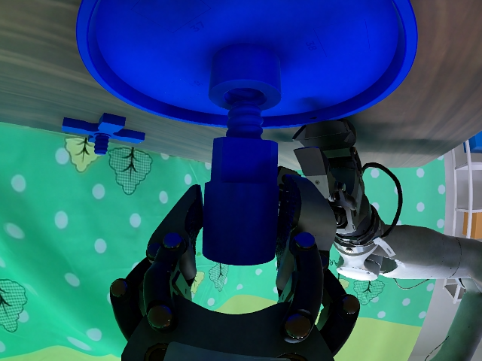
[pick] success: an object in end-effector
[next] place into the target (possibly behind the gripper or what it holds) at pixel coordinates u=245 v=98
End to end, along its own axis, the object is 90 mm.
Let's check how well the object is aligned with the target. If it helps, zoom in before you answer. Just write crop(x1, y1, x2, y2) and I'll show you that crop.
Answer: crop(150, 60, 340, 250)
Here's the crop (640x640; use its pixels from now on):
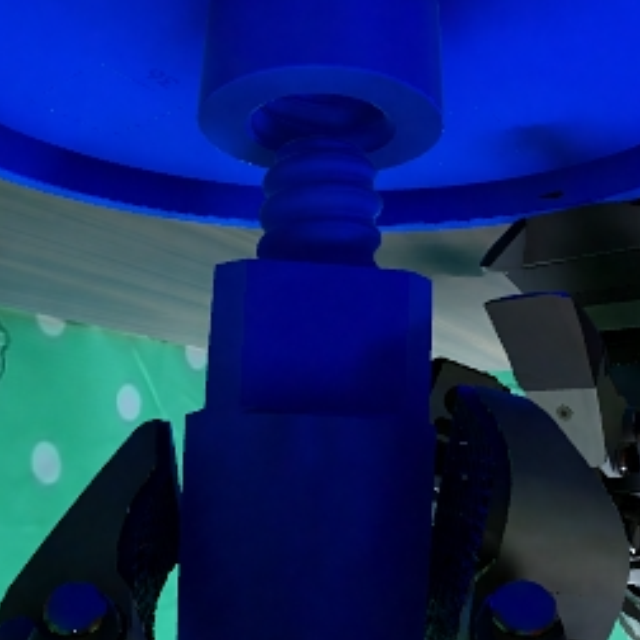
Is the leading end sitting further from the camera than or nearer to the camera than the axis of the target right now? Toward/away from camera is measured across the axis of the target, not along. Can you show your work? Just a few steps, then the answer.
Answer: Leading end at (323, 154), target at (321, 129)
Gap along the axis ≈ 1.7 mm
Pushed straight in, it lands at (323, 146)
Its miss has a component of 16.3 px further from the camera
Scale that way ≈ 2.35 px/mm
Offset = 16.3 / 2.35 = 6.9 mm
Answer: further
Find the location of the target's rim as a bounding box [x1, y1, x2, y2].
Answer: [248, 95, 394, 158]
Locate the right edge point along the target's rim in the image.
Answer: (394, 133)
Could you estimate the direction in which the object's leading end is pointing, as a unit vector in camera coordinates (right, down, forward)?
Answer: [0.05, -1.00, 0.07]
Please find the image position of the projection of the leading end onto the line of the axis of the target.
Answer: (321, 138)
